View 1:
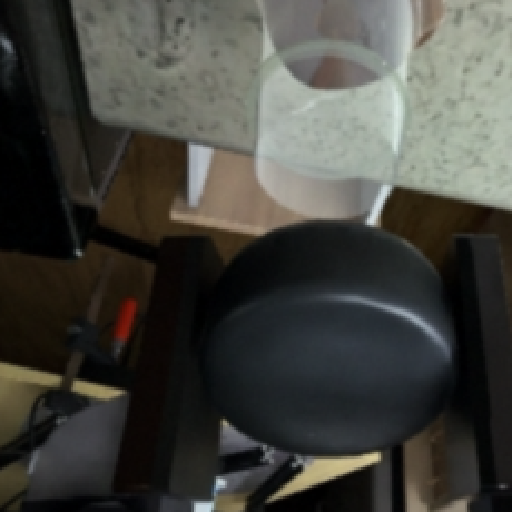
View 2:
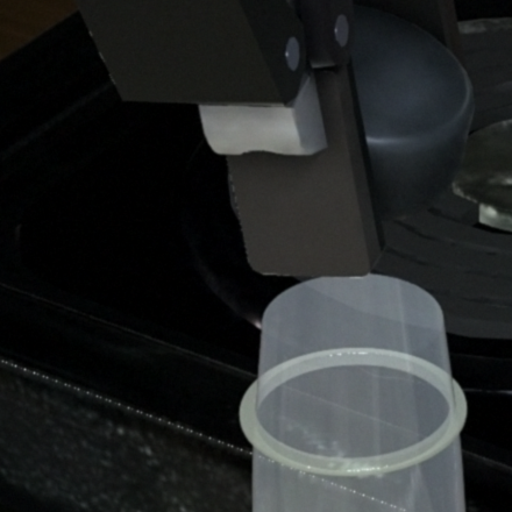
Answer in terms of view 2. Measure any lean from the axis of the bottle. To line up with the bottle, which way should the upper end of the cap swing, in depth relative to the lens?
Away from the lens
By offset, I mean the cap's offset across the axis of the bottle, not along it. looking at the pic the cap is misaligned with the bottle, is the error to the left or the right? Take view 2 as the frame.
to the left
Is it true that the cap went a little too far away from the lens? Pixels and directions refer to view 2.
No
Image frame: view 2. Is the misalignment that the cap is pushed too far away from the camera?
No
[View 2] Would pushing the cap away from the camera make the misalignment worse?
No
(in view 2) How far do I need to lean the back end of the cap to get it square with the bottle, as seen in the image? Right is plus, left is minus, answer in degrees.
-15.5°
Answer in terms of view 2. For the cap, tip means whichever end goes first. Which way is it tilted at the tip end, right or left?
left
